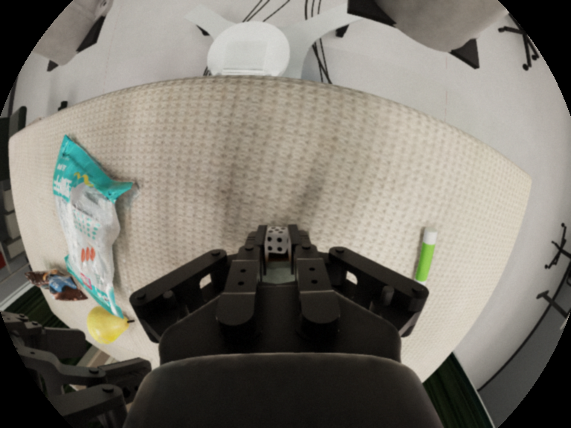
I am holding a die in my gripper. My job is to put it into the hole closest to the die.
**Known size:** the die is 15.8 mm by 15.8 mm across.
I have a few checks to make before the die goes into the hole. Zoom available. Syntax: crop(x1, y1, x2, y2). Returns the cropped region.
crop(230, 190, 330, 290)
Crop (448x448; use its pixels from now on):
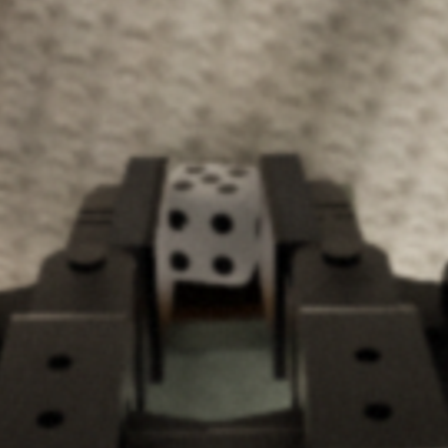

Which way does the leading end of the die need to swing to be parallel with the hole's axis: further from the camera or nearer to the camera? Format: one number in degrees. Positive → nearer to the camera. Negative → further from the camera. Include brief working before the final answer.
Leading end at (213, 265)
10 mm back along its center line: (211, 211)
If it were straight, that would be at (207, 211)
The difference has a component of 0.0 px further from the camera
At about 2.42 px/mm, that's 0.0 / 2.42 = 0.0 mm
Its tail end leans asin(0.0 / 10) = 0° that way
=> 0

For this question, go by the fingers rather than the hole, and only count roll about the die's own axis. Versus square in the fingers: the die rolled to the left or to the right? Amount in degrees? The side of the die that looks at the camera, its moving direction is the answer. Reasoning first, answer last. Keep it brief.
Across its leading end, its midline runs from (170, 261) to (257, 269)
Square in the fingers, that would run from (168, 266) to (258, 263)
So it's rolled about 14° to the left
=> 14° left

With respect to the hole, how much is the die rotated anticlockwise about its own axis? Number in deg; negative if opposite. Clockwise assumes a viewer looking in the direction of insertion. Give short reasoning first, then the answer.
Across its leading end, its midline runs from (170, 261) to (257, 269)
Matched to the hole, that would run from (168, 264) to (258, 265)
So it's rolled about 10° clockwise
=> -10

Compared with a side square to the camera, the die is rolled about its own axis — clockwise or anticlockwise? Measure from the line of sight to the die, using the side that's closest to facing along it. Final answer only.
Clockwise

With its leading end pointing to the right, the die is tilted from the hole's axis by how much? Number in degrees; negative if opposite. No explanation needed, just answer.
-4

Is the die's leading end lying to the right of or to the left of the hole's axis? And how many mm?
0.5 mm right

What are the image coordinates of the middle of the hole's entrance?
(213, 287)

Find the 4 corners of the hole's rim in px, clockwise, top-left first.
(163, 264), (271, 258), (268, 314), (149, 319)

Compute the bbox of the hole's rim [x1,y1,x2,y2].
[149, 258, 271, 319]

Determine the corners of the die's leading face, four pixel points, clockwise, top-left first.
(182, 242), (266, 249), (248, 290), (157, 281)

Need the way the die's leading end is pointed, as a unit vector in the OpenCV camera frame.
[0.01, 0.95, 0.30]

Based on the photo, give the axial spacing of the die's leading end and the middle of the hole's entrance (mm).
4.1

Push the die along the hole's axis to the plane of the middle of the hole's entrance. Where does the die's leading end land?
(215, 286)
